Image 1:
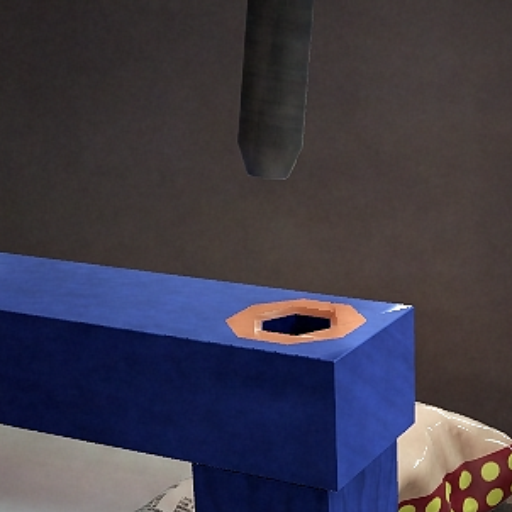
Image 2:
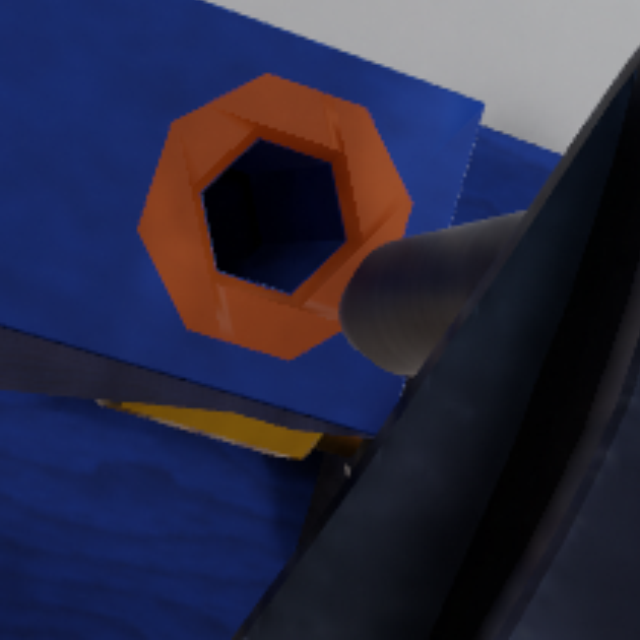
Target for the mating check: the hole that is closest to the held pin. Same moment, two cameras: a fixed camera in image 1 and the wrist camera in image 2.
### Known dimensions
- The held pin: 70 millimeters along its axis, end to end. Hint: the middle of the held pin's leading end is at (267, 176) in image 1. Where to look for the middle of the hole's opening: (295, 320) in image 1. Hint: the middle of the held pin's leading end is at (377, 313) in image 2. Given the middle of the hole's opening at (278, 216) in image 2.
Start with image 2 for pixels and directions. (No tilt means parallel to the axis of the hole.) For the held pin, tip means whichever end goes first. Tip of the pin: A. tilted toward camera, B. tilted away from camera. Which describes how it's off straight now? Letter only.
A
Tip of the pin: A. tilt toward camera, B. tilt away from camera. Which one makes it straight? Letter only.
B
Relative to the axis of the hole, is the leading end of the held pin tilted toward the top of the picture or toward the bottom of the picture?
Down
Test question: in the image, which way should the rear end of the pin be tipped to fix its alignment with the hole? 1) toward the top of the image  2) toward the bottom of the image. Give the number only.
2
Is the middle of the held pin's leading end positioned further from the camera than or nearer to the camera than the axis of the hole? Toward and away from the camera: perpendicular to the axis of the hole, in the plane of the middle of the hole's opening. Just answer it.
Nearer
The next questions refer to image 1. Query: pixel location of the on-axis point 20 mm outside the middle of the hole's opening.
(291, 203)
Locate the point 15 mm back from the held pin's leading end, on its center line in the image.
(275, 78)
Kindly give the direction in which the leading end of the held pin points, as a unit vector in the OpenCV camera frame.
[-0.10, 0.97, 0.23]
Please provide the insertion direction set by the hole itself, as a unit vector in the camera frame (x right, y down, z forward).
[0.01, 0.95, 0.31]
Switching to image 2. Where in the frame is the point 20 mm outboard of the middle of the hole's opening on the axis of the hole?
(370, 209)
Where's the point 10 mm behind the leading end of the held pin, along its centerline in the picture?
(443, 300)
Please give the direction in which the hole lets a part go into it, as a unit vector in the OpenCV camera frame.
[-0.53, 0.10, 0.84]
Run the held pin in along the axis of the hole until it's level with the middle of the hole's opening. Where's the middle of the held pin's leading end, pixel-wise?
(255, 312)
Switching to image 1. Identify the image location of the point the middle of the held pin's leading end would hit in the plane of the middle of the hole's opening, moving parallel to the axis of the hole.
(274, 335)
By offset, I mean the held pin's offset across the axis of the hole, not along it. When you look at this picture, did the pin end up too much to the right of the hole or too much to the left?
left
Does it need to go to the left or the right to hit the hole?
right
